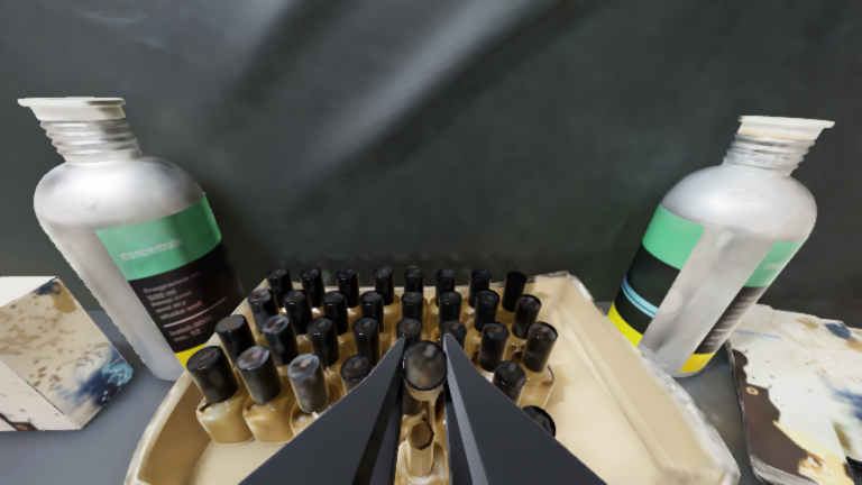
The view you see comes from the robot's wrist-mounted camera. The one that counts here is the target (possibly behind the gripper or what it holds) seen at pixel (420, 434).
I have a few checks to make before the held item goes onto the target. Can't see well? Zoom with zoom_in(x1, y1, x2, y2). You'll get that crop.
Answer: zoom_in(320, 245, 560, 485)
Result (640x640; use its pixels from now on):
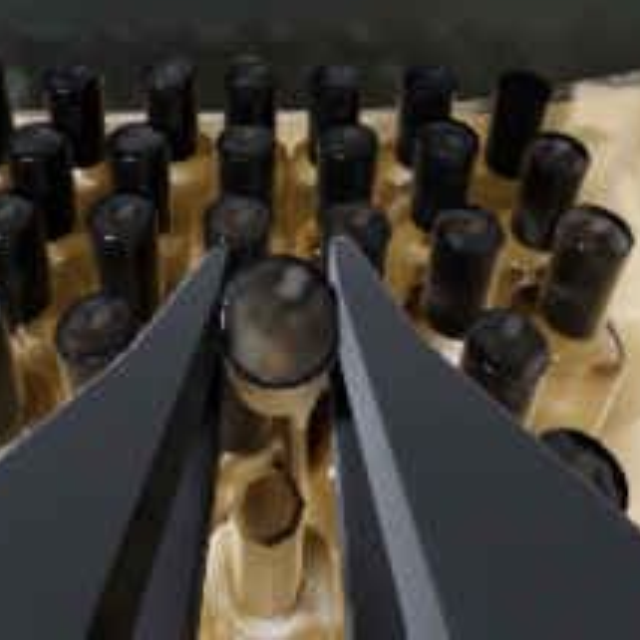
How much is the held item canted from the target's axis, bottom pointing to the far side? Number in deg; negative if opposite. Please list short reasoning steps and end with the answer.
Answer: If it were straight, the held item would be seen about 34° from end-on
It's seen about 9° from end-on
Its top leans 34 - 9 = 25° to the near side, so its bottom points to the far side
So: 25
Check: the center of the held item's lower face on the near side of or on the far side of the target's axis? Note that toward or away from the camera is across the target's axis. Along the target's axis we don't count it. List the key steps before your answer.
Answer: Bottom at (278, 358), target at (267, 505)
Gap along the axis ≈ 22.6 mm
Pushed straight on, it lands at (277, 441)
Its miss has a component of 64.1 px to the far side
Scale that way ≈ 6.46 px/mm
Offset = 64.1 / 6.46 = 9.9 mm
So: Far side
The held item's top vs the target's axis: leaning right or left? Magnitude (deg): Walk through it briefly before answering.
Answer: Bottom at (278, 358)
20 mm back along its center line: (279, 332)
If it were straight, that would be at (280, 270)
The difference has a component of 0.5 px left
At about 7.27 px/mm, that's 0.5 / 7.27 = 0.1 mm
Its top leans asin(0.1 / 20) = 0° that way
So: 0°
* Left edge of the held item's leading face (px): (227, 358)
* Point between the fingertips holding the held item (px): (279, 276)
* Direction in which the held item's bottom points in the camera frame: [-0.02, 0.58, 0.81]
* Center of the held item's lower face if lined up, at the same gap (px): (268, 422)
